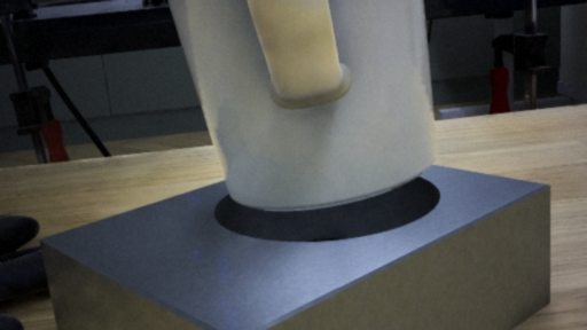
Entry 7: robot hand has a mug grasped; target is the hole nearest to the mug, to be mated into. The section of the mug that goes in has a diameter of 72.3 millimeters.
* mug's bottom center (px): (332, 175)
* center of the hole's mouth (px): (325, 199)
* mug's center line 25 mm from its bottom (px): (317, 101)
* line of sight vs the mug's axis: 74.1°
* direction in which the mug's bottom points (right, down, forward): [0.20, 0.95, 0.25]
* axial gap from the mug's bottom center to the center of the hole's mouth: 7 mm
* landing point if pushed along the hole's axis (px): (334, 195)
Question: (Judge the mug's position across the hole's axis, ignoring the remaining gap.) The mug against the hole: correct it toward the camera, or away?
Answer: toward the camera
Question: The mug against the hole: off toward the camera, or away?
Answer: away
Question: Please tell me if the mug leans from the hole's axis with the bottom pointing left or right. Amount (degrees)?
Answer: 6.4° right
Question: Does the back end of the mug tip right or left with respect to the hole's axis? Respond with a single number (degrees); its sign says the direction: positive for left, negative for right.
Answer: 6.4
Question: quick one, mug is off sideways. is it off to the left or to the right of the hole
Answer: to the right
